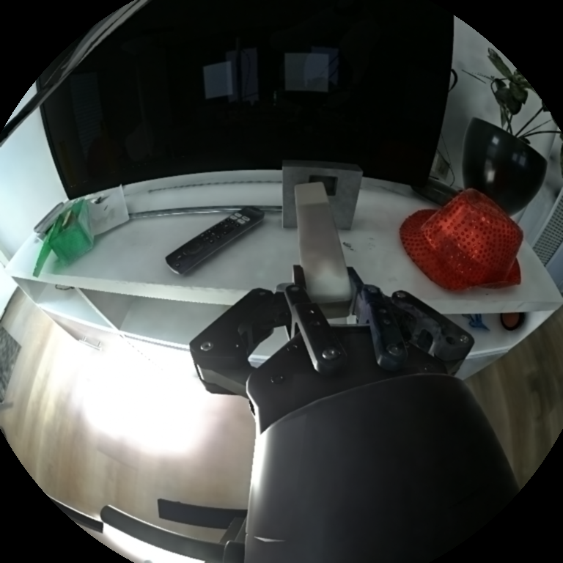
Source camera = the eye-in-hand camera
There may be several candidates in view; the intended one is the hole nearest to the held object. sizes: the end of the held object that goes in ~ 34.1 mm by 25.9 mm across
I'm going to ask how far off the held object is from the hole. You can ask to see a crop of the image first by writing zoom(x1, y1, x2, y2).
zoom(240, 170, 360, 290)
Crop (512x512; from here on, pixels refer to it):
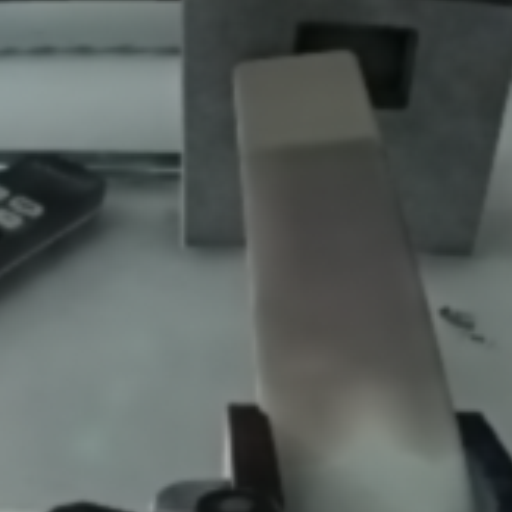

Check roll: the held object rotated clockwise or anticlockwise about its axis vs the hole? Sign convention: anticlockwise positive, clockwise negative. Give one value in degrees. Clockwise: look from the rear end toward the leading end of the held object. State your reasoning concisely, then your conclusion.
Across its leading end, its midline runs from [241, 99] to [354, 86]
Matched to the hole, that would run from [241, 91] to [354, 95]
So it's rolled about 10° anticlockwise
Answer: 10

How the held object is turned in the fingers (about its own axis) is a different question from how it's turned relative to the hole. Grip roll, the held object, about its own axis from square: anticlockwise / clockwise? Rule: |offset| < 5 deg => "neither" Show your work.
Across its leading end, its midline runs from [241, 99] to [354, 86]
Square in the fingers, that would run from [241, 90] to [354, 95]
So it's rolled about 11° anticlockwise
Answer: anticlockwise

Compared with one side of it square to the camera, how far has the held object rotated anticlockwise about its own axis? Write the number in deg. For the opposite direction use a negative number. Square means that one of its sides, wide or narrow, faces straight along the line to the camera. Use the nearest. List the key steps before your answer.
Across its leading end, its midline runs from [241, 99] to [354, 86]
Square to the camera, that would run from [242, 101] to [354, 85]
So it's rolled about 2° clockwise
Answer: -2

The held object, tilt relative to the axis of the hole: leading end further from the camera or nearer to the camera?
nearer

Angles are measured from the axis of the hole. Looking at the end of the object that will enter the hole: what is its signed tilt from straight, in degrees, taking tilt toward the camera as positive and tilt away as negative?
4°
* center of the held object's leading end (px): [298, 92]
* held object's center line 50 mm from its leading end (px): [314, 195]
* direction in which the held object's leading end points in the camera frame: [0.02, -0.80, 0.60]
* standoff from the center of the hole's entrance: 16.4 mm
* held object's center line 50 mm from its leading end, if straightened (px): [315, 184]
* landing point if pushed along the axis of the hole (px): [293, 69]
